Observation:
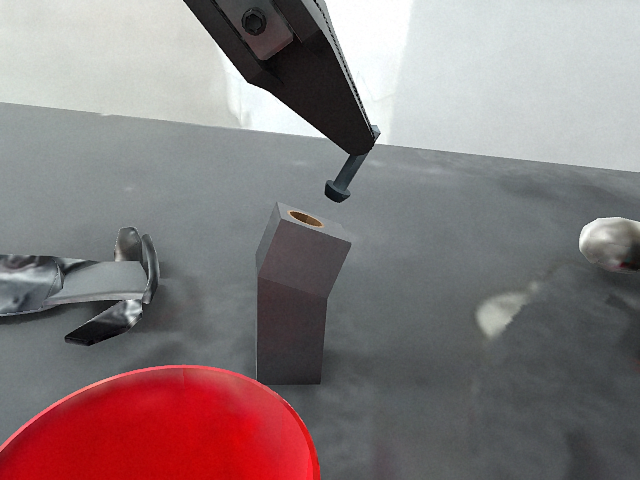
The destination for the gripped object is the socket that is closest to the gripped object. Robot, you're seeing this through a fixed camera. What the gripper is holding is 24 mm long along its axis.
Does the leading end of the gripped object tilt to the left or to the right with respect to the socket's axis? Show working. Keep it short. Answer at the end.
Leading end at [332, 198]
20 mm back along its center line: [369, 136]
If it were straight, that would be at [361, 130]
The difference has a component of 9.7 px to the right
At about 3.78 px/mm, that's 9.7 / 3.78 = 2.6 mm
Its rear end leans asin(2.6 / 20) = 7° that way, so its leading end points to the left
Final answer: left
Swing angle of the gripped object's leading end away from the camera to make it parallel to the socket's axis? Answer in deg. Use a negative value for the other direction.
-9
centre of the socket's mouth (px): [305, 218]
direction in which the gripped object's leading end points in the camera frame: [-0.48, 0.78, 0.40]
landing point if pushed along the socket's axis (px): [320, 226]
